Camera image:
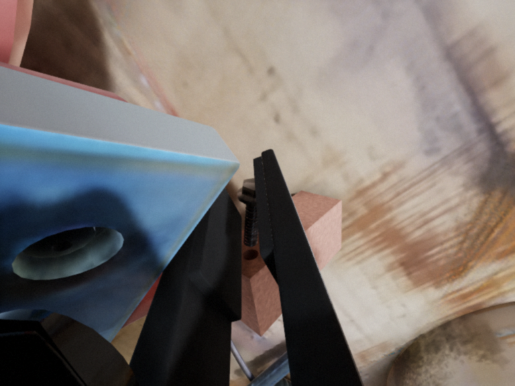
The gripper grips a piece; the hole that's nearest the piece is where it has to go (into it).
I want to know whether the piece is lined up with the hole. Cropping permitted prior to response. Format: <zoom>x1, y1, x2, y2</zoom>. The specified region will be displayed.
<zoom>190, 180, 300, 290</zoom>
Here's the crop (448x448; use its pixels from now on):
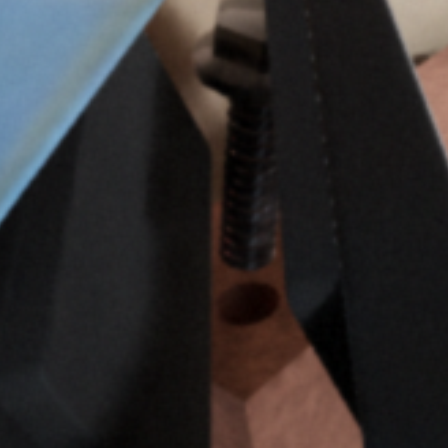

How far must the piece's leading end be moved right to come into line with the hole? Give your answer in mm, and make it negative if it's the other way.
-0.7

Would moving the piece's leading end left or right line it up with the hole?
Left

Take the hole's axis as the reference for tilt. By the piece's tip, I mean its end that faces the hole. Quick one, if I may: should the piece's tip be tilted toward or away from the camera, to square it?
Toward

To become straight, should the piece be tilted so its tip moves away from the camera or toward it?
It should be tilted so its tip moves toward the camera.

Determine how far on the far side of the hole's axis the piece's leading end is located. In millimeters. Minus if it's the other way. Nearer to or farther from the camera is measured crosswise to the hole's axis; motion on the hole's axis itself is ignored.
+4.2

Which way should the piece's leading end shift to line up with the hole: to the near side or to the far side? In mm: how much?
4.2 mm to the near side

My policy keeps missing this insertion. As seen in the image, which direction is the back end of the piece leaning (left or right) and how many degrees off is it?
Right, 11 degrees

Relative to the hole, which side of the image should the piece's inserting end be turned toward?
Right

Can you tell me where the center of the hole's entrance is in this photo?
[247, 303]

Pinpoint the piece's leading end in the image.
[246, 257]

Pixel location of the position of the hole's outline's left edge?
[214, 309]

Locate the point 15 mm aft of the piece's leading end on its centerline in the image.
[256, 134]

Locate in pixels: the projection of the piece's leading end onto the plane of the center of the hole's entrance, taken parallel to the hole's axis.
[249, 275]
